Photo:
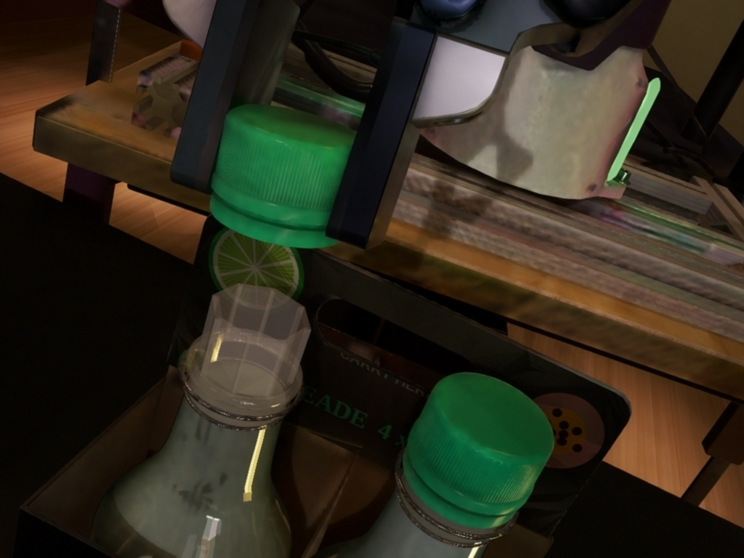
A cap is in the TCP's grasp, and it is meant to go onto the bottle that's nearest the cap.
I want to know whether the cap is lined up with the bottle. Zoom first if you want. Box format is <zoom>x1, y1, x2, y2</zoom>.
<zoom>80, 50, 500, 470</zoom>
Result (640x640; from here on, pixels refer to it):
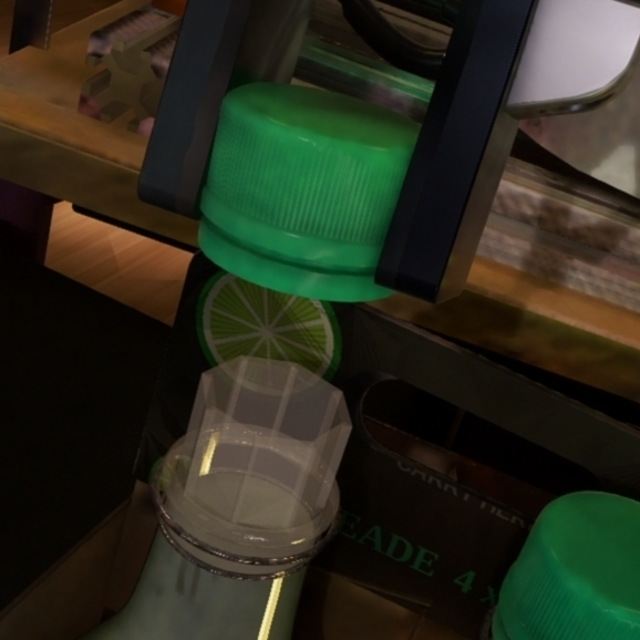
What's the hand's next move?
Tilt the cap's top 4° right and 6° toward the camera, pivoting on its leading end. Move the cap 2.1 mm right and 3.8 mm away from the camera. Then guide it straight on.
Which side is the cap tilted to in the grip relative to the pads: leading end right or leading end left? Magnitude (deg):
Right, 1°
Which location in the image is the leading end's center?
(301, 258)
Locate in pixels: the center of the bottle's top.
(277, 399)
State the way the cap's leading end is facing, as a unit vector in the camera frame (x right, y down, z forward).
[-0.25, 0.89, 0.38]
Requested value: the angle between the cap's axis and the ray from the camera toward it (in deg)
70°
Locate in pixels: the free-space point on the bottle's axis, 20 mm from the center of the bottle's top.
(316, 271)
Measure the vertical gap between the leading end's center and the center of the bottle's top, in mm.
22.9 mm
